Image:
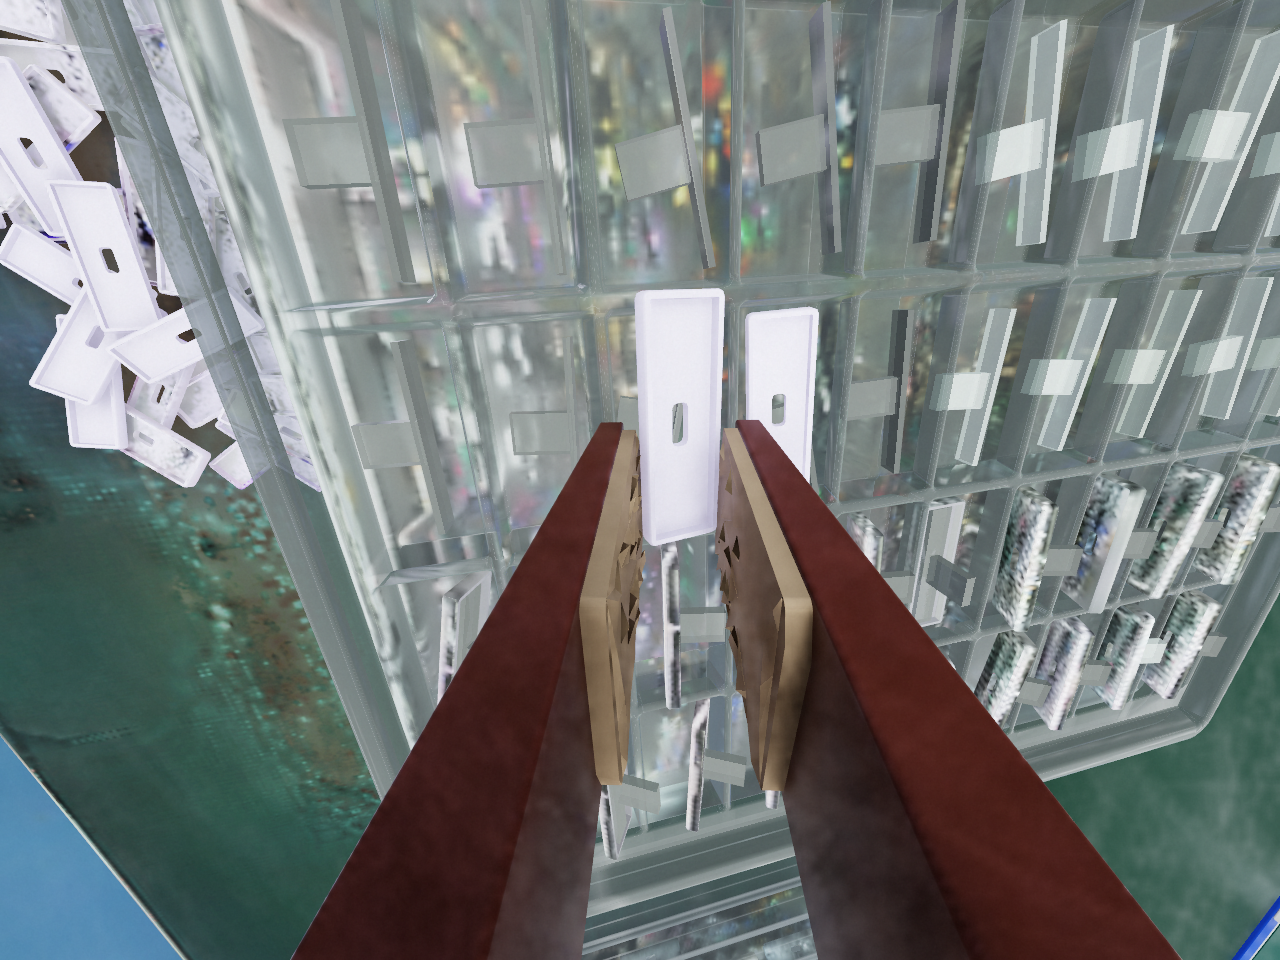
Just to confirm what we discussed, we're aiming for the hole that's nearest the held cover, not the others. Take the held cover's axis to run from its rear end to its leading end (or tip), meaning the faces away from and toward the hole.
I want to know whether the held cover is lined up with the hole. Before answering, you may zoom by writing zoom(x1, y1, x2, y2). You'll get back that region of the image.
zoom(430, 190, 890, 650)
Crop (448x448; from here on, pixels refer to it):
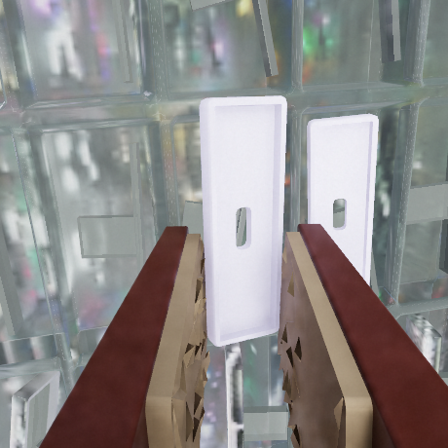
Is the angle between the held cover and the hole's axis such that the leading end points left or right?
left
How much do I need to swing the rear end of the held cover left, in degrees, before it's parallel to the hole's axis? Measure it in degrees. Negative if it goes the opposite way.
+11
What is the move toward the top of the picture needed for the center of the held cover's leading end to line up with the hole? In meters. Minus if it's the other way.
-0.0043
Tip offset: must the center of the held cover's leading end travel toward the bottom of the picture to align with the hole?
yes
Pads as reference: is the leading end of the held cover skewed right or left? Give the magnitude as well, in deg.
left, 26 deg
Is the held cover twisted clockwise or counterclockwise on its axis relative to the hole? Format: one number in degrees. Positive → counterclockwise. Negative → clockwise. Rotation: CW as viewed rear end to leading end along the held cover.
-1
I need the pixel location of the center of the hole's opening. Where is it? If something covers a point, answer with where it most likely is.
(236, 231)
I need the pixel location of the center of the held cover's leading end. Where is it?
(238, 226)
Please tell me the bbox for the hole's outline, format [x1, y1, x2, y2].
[169, 108, 292, 339]
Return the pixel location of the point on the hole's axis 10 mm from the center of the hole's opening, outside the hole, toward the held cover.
(253, 246)
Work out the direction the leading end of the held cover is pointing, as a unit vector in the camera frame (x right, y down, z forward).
[-0.39, -0.32, 0.86]
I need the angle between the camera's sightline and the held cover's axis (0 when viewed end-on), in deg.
31 deg
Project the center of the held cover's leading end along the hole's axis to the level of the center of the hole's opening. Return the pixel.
(218, 209)
